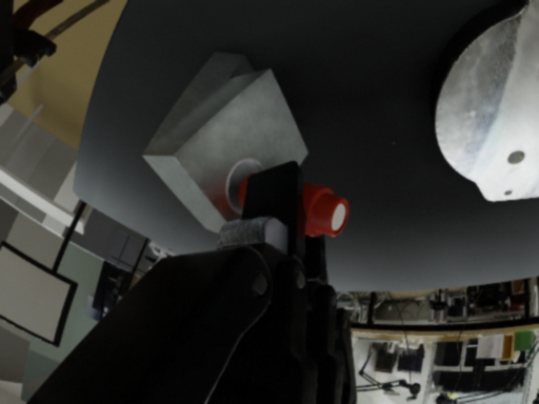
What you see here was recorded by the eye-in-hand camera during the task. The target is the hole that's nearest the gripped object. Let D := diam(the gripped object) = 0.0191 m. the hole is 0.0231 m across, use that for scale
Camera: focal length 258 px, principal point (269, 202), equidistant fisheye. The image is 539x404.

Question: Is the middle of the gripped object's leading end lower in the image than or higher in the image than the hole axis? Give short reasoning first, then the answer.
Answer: Leading end at (254, 192), hole at (248, 186)
Gap along the axis ≈ 1.8 mm
Pushed straight in, it lands at (251, 192)
Its miss has a component of 4.6 px toward the bottom of the picture
Scale that way ≈ 2.22 px/mm
Offset = 4.6 / 2.22 = 2.1 mm
Answer: lower

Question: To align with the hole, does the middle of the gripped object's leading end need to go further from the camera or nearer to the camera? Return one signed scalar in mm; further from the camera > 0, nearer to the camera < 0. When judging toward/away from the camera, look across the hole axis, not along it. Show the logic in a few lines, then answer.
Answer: Leading end at (254, 192), hole at (248, 186)
Gap along the axis ≈ 1.8 mm
Pushed straight in, it lands at (251, 192)
Its miss has a component of 4.4 px further from the camera
Scale that way ≈ 1.56 px/mm
Offset = 4.4 / 1.56 = 2.8 mm
Answer: -2.8

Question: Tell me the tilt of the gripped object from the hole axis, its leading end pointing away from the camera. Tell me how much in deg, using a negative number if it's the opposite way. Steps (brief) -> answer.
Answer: If it were straight, the gripped object would be seen about 46° from end-on
It's seen about 44° from end-on
Its rear end leans 46 - 44 = 2° nearer to the camera, so its leading end points further from the camera
Answer: 2

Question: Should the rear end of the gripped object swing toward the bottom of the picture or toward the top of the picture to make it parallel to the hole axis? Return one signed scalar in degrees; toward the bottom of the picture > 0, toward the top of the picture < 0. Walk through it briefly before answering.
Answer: Leading end at (254, 192)
30 mm back along its center line: (308, 208)
If it were straight, that would be at (311, 203)
The difference has a component of 5.2 px toward the bottom of the picture
At about 2.66 px/mm, that's 5.2 / 2.66 = 2.0 mm
Its rear end leans asin(2.0 / 30) = 4° that way, so its leading end points toward the top of the picture
Answer: -4

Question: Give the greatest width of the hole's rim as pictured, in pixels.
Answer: 52 px

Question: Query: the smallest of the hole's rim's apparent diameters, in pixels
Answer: 37 px

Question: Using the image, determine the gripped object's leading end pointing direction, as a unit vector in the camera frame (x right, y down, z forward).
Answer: [-0.71, -0.22, 0.67]

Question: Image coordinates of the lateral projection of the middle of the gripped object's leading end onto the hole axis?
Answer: (250, 187)

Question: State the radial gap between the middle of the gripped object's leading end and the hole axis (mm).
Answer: 3.5 mm
